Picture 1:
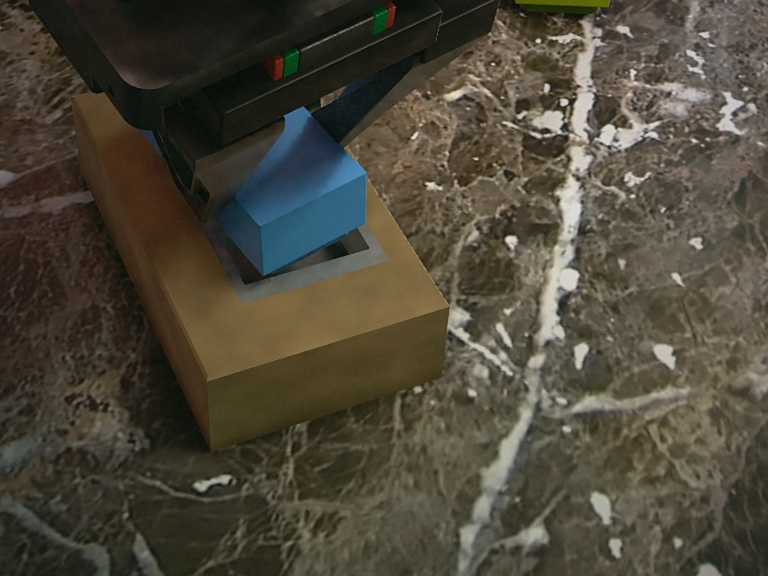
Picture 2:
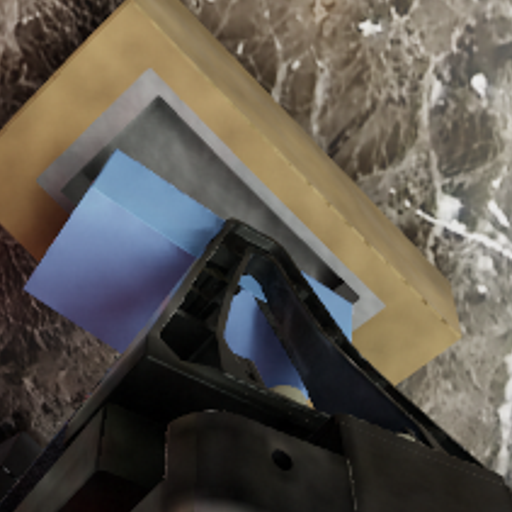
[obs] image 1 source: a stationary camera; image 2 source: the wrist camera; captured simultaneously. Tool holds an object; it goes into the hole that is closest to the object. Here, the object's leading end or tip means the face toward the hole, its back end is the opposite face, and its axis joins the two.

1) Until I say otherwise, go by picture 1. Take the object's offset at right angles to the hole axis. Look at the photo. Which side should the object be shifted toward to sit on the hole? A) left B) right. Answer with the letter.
B
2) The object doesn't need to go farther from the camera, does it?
Yes, it does.
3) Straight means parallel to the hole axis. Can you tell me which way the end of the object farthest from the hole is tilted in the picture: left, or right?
Left
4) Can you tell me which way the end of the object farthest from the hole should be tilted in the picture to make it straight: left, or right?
Right
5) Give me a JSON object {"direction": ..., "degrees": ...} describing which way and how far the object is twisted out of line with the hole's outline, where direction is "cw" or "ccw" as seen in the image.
{"direction": "ccw", "degrees": 11.0}
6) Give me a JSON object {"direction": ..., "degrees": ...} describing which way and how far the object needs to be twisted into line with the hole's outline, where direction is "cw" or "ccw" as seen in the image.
{"direction": "cw", "degrees": 11.0}
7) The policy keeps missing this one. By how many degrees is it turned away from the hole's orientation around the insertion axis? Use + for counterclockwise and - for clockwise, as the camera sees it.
11.0°
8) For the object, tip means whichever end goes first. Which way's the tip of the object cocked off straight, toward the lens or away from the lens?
Away
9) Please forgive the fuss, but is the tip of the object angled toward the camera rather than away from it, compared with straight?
No
